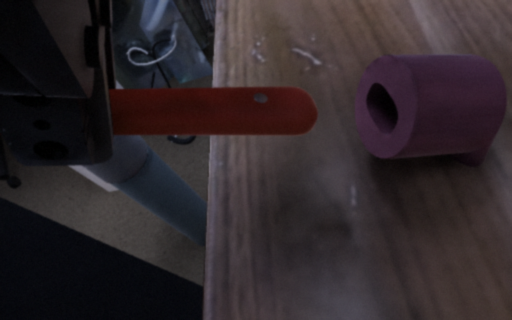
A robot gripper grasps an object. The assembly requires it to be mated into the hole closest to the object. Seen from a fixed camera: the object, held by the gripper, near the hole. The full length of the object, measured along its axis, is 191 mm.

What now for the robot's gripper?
Swing the object's back end 2.4° down in the image, pivoting on its leading end. Shift the object 1.6 mm towards the camera. Then guide it straight in.

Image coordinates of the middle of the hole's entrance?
(381, 108)

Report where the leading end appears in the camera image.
(314, 110)

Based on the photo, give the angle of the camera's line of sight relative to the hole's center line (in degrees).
56.1

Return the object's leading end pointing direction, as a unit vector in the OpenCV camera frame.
[0.96, -0.04, 0.27]

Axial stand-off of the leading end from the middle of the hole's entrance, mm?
23.0 mm

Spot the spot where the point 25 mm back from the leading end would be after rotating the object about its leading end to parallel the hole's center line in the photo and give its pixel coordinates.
(236, 113)

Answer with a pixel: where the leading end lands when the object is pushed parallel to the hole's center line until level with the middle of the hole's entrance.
(378, 107)
